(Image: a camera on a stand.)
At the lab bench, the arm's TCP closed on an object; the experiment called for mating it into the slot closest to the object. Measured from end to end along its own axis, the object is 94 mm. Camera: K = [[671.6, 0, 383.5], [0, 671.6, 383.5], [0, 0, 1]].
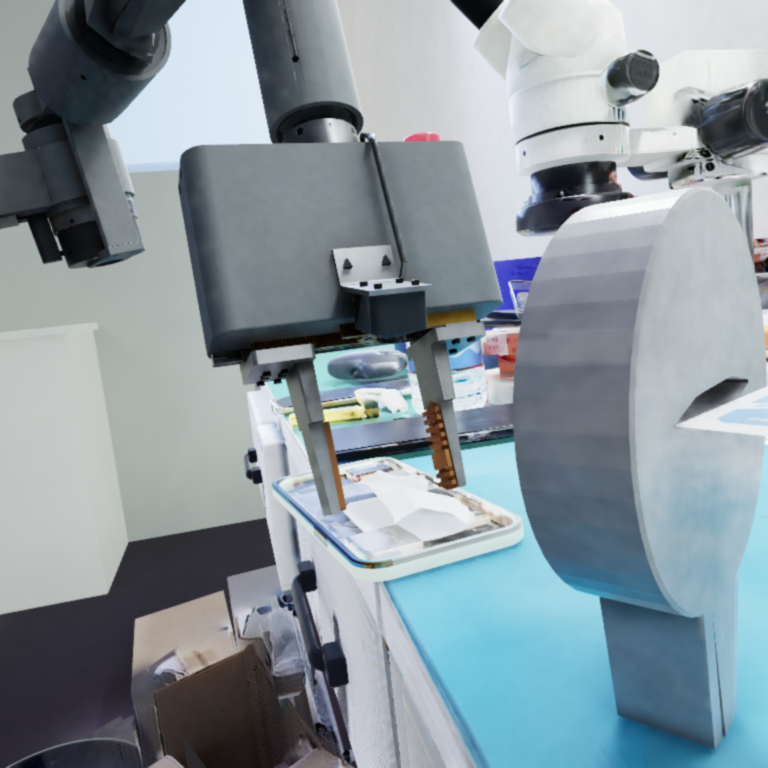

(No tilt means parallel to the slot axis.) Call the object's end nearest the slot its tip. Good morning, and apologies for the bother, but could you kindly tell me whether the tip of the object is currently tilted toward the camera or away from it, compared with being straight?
Away
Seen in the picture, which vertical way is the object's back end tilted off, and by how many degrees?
Down, 2.7°
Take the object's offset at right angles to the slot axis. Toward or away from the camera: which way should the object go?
Away from the camera
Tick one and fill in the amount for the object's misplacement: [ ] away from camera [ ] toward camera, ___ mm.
Toward camera, 10.4 mm
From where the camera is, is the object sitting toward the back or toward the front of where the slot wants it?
front
